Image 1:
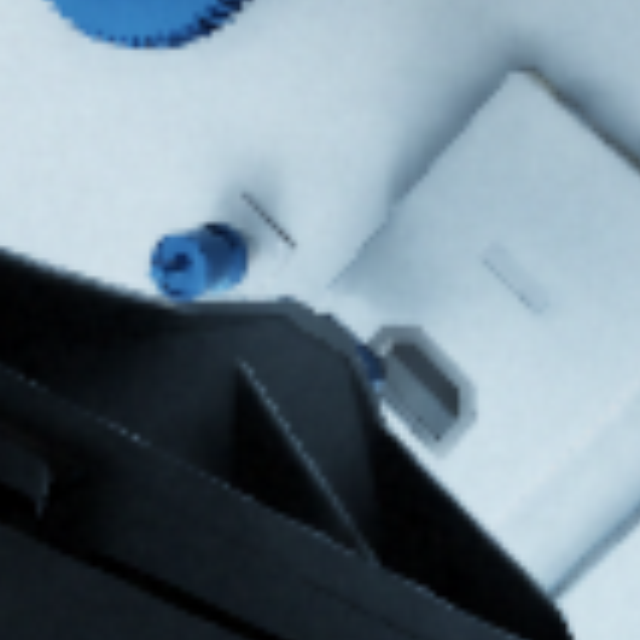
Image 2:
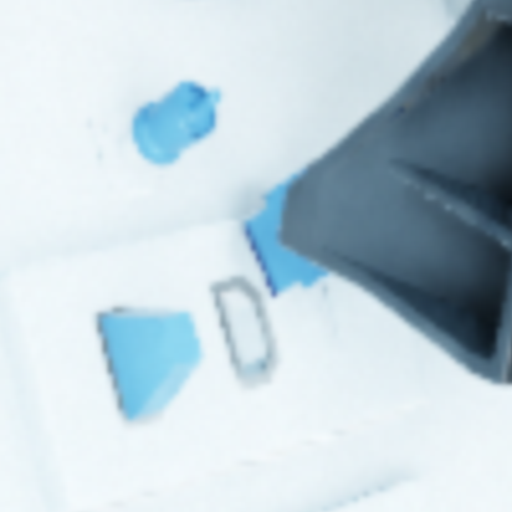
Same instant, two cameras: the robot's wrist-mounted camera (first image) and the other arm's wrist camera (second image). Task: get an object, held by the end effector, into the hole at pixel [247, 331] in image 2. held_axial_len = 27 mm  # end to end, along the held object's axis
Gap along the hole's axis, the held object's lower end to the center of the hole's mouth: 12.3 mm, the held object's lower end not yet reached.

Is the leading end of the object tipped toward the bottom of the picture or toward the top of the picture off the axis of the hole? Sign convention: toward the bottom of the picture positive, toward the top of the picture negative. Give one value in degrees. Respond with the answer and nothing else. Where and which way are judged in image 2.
+3
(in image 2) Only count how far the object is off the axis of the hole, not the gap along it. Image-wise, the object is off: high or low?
High
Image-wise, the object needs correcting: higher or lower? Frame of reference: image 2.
Lower
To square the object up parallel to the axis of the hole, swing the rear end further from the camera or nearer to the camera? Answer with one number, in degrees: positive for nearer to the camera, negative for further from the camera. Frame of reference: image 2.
+2
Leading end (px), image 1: [343, 352]
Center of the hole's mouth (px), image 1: [419, 383]
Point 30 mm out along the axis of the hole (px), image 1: [352, 435]
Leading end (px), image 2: [267, 256]
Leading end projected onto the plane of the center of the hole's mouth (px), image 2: [230, 277]
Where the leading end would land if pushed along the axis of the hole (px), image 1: [371, 337]
